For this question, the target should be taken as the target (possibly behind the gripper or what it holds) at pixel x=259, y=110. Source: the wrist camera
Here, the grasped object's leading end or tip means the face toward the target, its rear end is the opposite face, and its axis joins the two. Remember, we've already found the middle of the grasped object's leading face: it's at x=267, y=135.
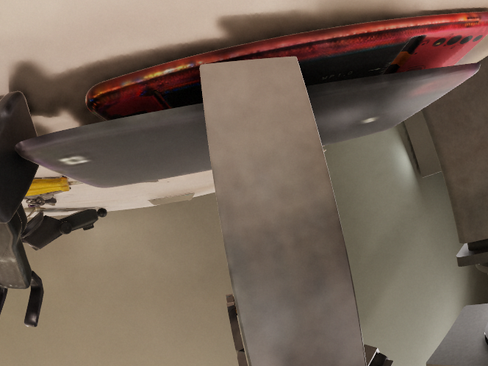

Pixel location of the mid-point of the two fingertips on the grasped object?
x=232, y=103
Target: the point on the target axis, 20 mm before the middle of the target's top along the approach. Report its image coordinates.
x=271, y=158
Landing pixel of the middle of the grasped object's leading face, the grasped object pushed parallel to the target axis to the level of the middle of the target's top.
x=260, y=107
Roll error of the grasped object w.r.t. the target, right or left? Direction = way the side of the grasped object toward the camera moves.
Right
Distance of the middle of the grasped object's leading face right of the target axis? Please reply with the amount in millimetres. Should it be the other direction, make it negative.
0.6
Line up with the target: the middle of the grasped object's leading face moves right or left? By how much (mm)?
Left, 0.6 mm
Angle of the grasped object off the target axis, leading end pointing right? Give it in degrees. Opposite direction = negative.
0
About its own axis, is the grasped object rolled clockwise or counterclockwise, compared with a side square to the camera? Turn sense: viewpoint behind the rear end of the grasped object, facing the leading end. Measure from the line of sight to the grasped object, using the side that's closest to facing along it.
Clockwise
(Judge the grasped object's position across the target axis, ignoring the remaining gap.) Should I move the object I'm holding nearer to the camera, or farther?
I should move it farther.
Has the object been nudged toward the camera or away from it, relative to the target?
Toward it
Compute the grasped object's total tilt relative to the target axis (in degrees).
0°
